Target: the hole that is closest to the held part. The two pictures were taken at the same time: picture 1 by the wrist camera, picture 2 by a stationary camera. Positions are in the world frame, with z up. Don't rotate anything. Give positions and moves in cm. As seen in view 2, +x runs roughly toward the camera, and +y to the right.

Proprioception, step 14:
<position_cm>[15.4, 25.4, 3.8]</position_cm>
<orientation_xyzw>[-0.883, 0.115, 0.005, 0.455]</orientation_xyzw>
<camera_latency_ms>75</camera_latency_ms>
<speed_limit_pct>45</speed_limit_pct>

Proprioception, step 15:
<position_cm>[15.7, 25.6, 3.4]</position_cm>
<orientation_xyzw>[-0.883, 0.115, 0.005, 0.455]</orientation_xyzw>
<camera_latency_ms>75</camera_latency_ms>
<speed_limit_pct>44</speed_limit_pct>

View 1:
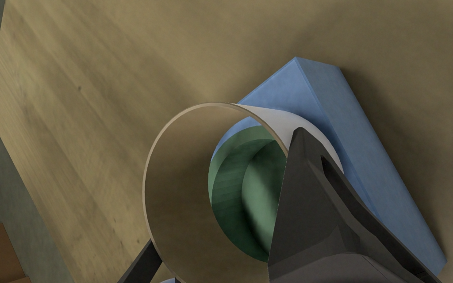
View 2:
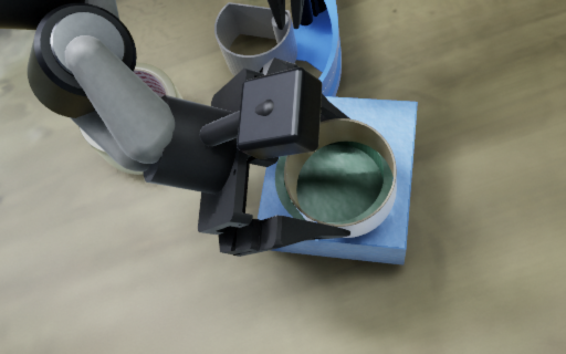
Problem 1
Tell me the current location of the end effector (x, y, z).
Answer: [15.7, 25.6, 3.4]
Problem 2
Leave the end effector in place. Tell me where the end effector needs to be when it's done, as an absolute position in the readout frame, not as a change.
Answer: [15.7, 25.6, 3.4]
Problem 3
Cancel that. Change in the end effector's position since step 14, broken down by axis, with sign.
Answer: [0.3, 0.2, -0.4]
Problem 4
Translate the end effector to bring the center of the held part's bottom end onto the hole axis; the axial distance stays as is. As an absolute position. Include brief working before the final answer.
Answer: Now at [15.7, 25.6, 3.4]
Move by [-1.5, -0.8, 0.0]
x: 15.7 - 1.5 = 14.2
y: 25.6 - 0.8 = 24.8
z: 3.4 + 0.0 = 3.4
Answer: [14.2, 24.8, 3.4]
